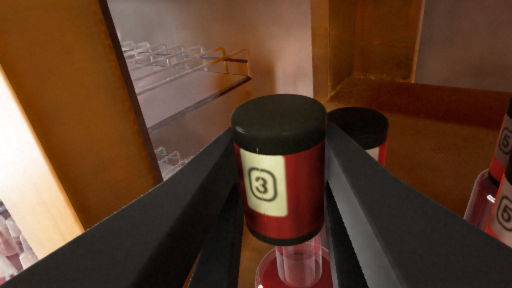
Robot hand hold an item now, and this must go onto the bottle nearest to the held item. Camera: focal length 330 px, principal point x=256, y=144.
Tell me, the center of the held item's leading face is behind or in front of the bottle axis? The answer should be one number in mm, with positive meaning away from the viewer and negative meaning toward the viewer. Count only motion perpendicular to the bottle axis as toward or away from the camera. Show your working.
Bottom at x=284, y=216, bottle at x=297, y=242
Gap along the axis ≈ 8.7 mm
Pushed straight on, it lands at x=286, y=238
Its miss has a component of 4.0 px away from the viewer
Scale that way ≈ 2.67 px/mm
Offset = 4.0 / 2.67 = 1.5 mm
Answer: 1.5
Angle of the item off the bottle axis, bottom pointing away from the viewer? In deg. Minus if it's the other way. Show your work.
If it were straight, the item would be seen about 47° from end-on
It's seen about 48° from end-on
Its top leans 48 - 47 = 1° away from the viewer, so its bottom points toward the viewer
Answer: -1
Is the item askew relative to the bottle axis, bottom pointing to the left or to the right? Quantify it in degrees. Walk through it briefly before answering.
Bottom at x=284, y=216
30 mm back along its center line: x=278, y=117
If it were straight, that would be at x=276, y=118
The difference has a component of 1.6 px to the right
At about 4.37 px/mm, that's 1.6 / 4.37 = 0.4 mm
Its top leans asin(0.4 / 30) = 1° that way, so its bottom points to the left
Answer: Left, 1 deg
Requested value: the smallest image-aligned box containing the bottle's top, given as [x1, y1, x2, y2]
[275, 225, 321, 261]
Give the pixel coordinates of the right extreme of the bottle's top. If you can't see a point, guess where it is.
x=321, y=241
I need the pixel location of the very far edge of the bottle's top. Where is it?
x=296, y=225
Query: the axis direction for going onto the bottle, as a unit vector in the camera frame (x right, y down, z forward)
[0.11, 0.86, 0.50]
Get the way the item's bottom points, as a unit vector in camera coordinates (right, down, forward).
[0.09, 0.87, 0.49]
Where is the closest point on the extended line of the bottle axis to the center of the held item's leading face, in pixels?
x=296, y=219
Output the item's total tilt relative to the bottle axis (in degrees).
1 deg
